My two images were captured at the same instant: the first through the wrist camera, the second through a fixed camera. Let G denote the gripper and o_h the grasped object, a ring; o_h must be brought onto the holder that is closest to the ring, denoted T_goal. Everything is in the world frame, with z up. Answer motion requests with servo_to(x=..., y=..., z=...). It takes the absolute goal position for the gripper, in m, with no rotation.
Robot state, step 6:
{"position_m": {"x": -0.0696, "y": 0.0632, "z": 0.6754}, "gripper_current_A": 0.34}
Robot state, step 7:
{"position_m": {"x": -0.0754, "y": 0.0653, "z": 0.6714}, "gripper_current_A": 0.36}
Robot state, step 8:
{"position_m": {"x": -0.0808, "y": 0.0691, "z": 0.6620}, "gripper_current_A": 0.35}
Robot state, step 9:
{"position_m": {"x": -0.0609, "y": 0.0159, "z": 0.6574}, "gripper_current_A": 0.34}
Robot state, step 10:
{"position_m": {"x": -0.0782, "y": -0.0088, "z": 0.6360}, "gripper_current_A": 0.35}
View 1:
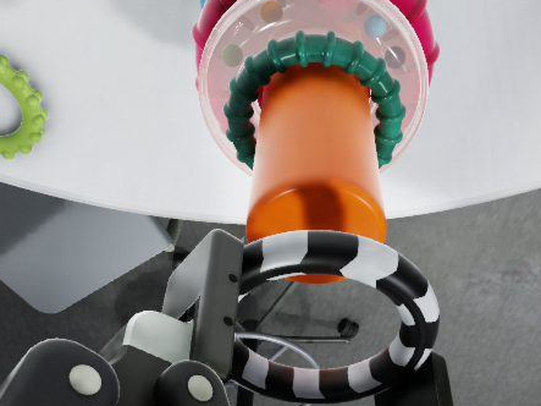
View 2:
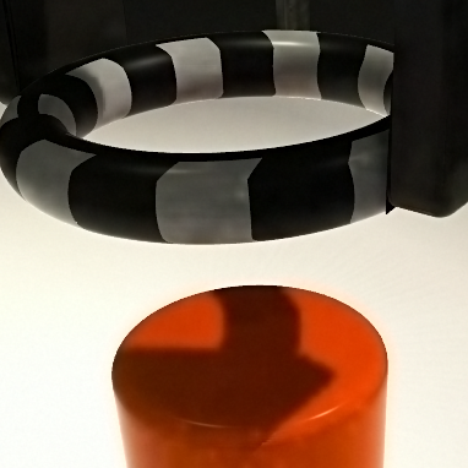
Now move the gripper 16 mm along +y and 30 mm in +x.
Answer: servo_to(x=-0.0482, y=0.0072, z=0.6360)

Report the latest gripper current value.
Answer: 0.35 A

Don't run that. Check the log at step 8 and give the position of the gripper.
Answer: {"x": -0.0808, "y": 0.0691, "z": 0.6620}

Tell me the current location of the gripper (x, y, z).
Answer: {"x": -0.0782, "y": -0.0088, "z": 0.6360}

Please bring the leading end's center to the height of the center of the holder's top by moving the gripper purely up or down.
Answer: servo_to(x=-0.0782, y=-0.0088, z=0.6078)
